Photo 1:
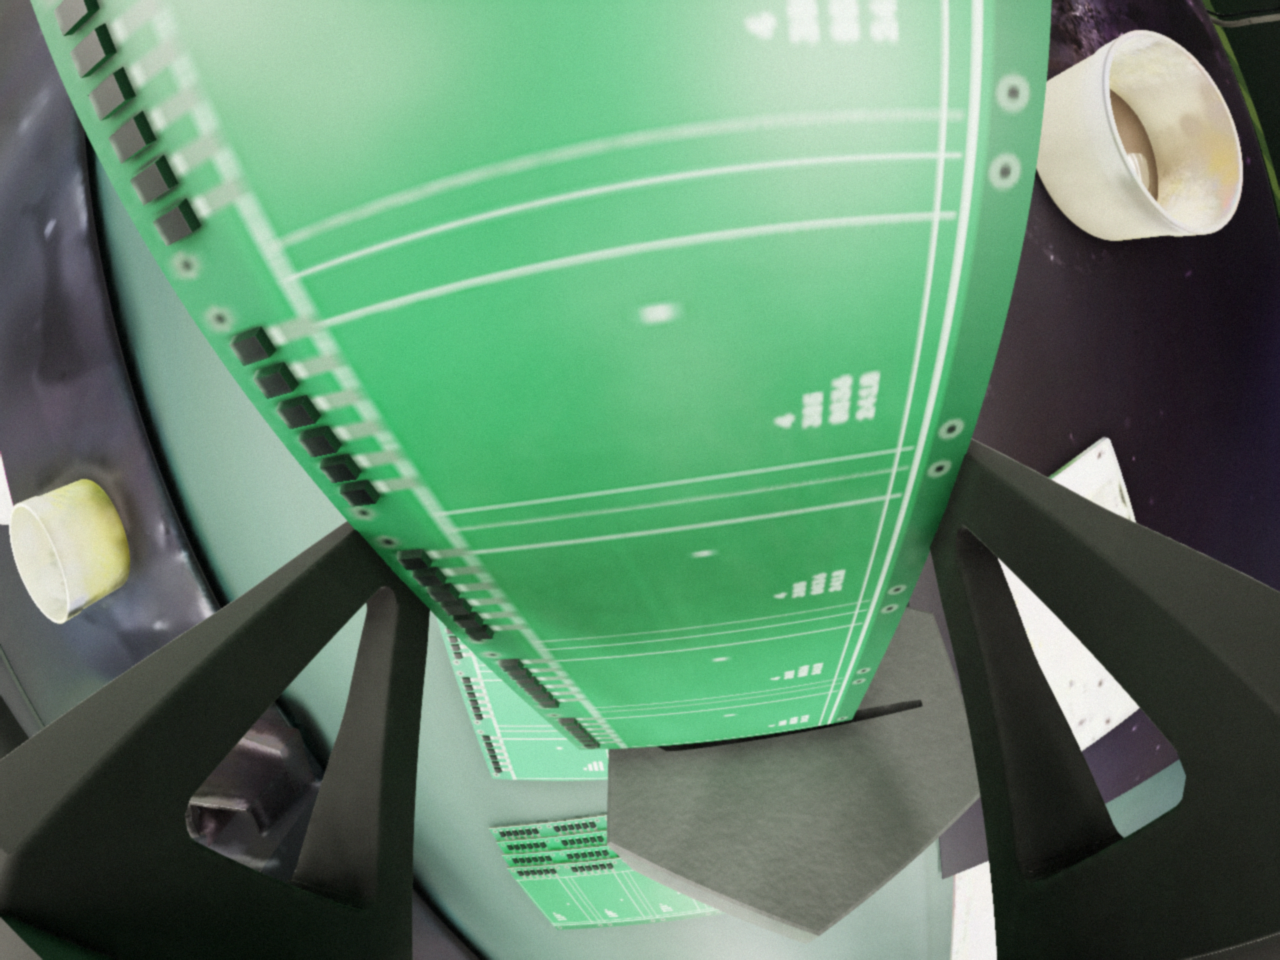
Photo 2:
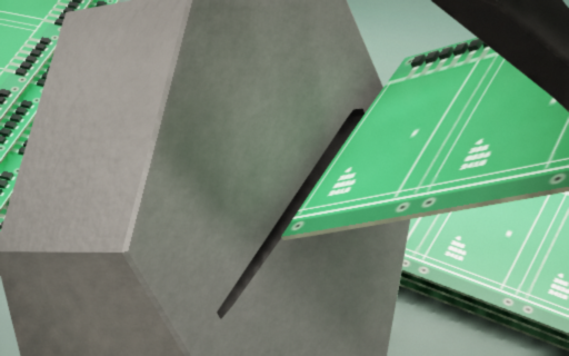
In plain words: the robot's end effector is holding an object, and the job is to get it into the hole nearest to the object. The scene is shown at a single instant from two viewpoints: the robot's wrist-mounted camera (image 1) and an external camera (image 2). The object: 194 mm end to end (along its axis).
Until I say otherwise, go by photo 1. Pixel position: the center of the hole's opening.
[790, 725]
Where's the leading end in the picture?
[714, 738]
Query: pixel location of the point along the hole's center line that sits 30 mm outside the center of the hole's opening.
[795, 678]
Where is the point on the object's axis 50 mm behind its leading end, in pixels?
[699, 681]
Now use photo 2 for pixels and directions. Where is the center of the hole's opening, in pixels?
[298, 204]
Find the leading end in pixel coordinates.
[349, 140]
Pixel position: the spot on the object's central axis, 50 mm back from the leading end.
[512, 101]
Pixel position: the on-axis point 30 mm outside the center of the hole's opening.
[398, 202]
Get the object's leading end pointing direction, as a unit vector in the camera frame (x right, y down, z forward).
[-0.74, 0.16, 0.66]
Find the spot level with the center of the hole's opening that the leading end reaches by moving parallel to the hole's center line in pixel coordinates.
[331, 141]
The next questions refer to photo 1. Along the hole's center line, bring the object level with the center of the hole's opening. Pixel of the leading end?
[715, 745]
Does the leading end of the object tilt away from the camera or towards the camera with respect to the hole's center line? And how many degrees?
away, 9°
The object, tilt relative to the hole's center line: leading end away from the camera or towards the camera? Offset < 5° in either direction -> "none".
away
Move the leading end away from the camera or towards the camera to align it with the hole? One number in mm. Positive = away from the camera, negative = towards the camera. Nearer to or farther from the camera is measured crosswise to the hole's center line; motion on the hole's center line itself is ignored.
+5
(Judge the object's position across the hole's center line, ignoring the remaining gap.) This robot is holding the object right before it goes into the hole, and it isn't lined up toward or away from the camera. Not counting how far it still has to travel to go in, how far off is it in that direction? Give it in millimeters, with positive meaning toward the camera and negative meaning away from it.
+5 mm
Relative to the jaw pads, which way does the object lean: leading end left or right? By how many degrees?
0°
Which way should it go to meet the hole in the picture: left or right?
Right
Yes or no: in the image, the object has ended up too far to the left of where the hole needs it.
Yes
